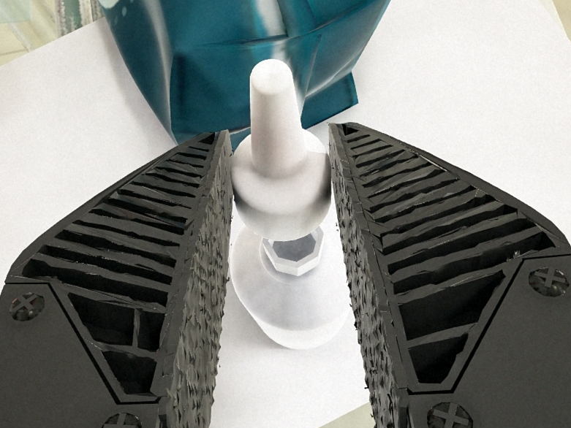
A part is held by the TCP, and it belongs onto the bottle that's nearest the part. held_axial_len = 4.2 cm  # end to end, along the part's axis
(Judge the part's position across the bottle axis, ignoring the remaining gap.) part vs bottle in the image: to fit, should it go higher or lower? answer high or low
low
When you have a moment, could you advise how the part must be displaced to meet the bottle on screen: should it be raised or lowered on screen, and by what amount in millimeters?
Lowered, 2.2 mm
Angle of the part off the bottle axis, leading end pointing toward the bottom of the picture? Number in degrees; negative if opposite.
+9
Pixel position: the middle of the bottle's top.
[293, 237]
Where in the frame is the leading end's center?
[283, 198]
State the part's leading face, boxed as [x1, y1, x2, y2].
[235, 157, 331, 243]
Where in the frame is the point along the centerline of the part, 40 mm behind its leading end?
[271, 82]
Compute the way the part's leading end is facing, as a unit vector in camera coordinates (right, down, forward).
[0.09, 0.43, 0.90]
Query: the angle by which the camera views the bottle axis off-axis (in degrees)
13°
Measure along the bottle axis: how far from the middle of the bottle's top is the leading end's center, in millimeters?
Can't tell exactly from nearly end-on: roughly 18 to 35 mm. A side view would help.
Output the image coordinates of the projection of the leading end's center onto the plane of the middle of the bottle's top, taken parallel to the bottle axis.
[287, 228]
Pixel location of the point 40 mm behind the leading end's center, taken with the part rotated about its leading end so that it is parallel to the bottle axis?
[271, 121]
